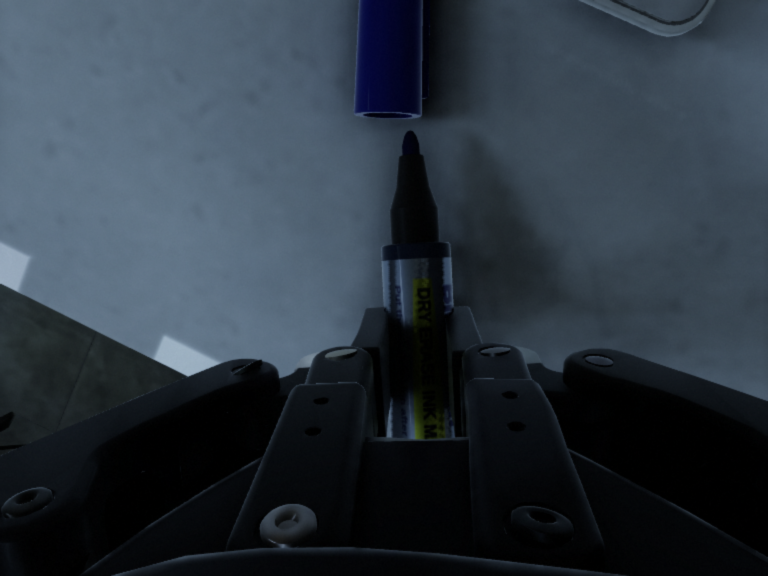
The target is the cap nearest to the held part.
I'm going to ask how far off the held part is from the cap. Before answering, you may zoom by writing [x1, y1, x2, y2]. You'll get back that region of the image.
[330, 50, 520, 240]
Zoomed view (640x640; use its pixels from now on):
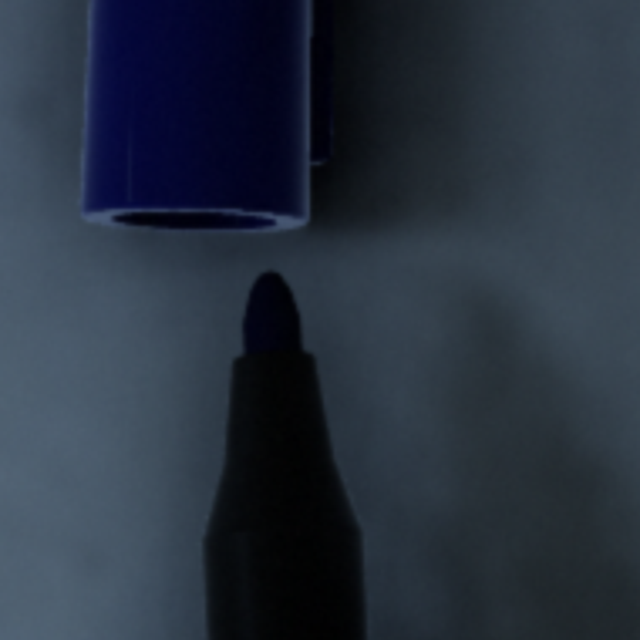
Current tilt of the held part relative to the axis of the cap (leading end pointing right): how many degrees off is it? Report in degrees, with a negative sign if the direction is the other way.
-5
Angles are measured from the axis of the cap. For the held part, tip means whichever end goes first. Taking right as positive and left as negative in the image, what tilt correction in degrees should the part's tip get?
5°
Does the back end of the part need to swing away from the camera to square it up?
Yes
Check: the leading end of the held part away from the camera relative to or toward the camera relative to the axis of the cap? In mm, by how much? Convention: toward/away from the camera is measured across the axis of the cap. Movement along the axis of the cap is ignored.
Can't tell exactly from this view: probably between 15.0 mm toward and 4.0 mm toward. A closer look or another angle would help.
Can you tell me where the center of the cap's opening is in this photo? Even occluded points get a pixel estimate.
(194, 220)
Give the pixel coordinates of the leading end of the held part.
(269, 270)
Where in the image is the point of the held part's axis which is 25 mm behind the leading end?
(284, 587)
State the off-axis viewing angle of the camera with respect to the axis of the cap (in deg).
84°
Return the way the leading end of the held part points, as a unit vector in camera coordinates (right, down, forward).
[-0.05, -1.00, -0.02]
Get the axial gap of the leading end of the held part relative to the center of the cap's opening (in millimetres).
4.2 mm
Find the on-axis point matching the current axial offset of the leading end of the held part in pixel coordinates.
(192, 274)
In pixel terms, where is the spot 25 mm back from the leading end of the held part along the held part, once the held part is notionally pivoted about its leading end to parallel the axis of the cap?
(258, 588)
